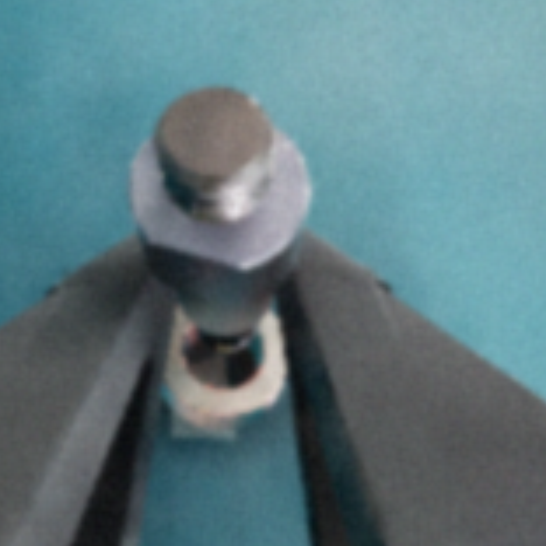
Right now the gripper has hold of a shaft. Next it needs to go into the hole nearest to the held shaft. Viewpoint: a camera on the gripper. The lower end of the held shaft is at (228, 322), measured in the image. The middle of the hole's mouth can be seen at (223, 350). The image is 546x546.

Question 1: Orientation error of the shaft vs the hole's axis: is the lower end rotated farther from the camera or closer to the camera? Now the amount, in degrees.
farther, 9°

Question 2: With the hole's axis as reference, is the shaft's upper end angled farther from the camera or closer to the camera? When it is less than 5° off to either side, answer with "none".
closer

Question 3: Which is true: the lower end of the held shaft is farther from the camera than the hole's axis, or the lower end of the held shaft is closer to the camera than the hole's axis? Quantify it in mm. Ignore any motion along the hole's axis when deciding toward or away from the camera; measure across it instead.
farther, 2.5 mm

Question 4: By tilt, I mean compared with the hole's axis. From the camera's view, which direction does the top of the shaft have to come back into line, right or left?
Right

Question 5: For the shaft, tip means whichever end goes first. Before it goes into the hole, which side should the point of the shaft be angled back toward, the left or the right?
It should be angled back toward the left.
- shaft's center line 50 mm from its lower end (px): (220, 207)
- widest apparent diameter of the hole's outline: 82 px
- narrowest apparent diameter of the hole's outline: 76 px
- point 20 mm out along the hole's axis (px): (233, 305)
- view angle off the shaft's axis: 16°
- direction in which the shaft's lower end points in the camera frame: [0.02, 0.31, 0.95]
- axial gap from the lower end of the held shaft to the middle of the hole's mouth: 7.1 mm
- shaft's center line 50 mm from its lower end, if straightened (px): (266, 154)
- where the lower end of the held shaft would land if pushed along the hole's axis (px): (224, 338)
